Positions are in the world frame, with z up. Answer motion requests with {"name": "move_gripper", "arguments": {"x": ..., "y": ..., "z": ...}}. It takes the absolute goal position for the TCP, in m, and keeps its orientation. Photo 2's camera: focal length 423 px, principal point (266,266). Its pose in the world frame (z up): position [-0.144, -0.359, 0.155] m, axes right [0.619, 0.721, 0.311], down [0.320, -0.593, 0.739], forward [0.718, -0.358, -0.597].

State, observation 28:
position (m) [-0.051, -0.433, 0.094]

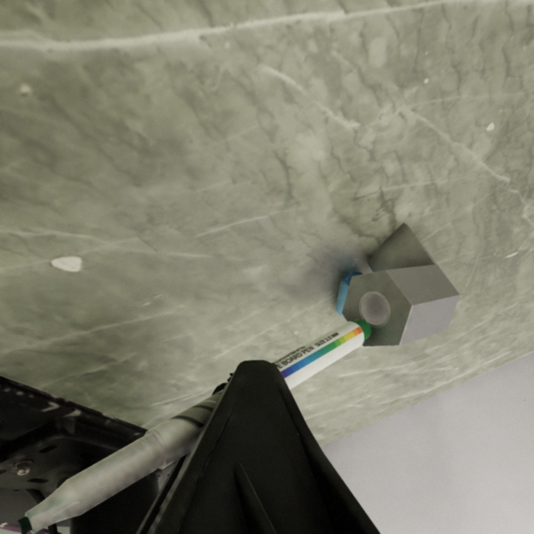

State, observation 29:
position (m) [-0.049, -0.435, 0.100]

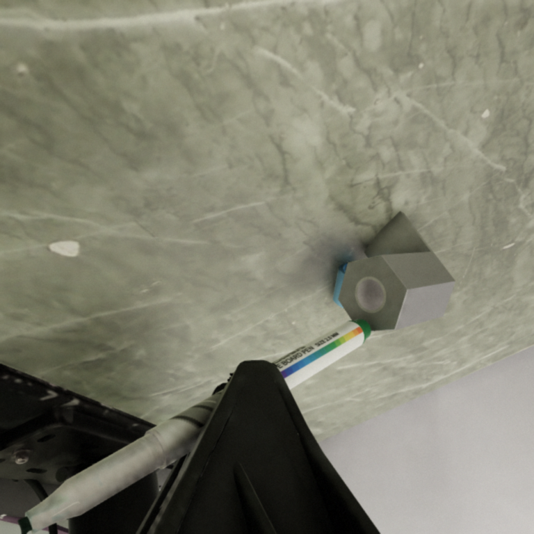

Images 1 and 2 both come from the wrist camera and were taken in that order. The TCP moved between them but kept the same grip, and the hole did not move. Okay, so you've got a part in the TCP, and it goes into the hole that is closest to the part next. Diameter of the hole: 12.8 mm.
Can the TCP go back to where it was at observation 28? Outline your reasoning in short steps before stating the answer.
Now at [-0.049, -0.435, 0.100]
Move by [-0.002, 0.002, -0.006]
x: -0.049 - 0.002 = -0.051
y: -0.435 + 0.002 = -0.433
z: 0.100 - 0.006 = 0.094
Final answer: {"name": "move_gripper", "arguments": {"x": -0.051, "y": -0.433, "z": 0.094}}

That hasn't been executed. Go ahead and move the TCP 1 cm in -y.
{"name": "move_gripper", "arguments": {"x": -0.049, "y": -0.445, "z": 0.100}}
